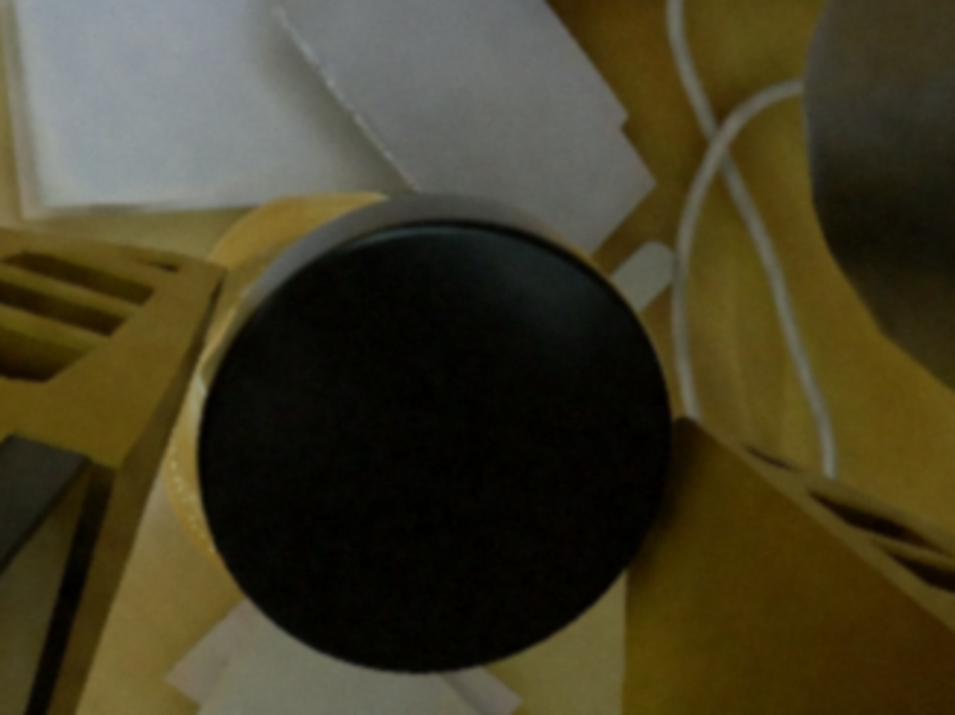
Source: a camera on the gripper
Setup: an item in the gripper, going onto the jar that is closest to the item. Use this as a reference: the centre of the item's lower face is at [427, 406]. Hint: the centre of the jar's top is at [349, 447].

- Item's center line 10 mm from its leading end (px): [437, 445]
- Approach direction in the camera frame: [-0.14, -0.18, 0.97]
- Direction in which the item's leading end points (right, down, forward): [-0.11, -0.22, 0.97]
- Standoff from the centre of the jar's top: 7.6 mm
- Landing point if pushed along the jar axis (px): [419, 384]

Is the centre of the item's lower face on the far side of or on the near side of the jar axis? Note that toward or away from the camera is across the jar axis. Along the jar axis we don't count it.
Near side

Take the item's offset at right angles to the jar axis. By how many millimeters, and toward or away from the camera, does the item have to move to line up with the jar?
5.6 mm away from the camera.

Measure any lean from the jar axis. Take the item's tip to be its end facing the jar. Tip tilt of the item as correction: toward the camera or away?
As correction, the tip should be tilted 2° away from the camera.

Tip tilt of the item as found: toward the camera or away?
As found, the tip is tilted 2° toward the camera.

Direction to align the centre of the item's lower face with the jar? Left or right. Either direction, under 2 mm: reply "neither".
Left

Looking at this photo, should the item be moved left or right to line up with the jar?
It should be moved left.
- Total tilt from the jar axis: 3 degrees
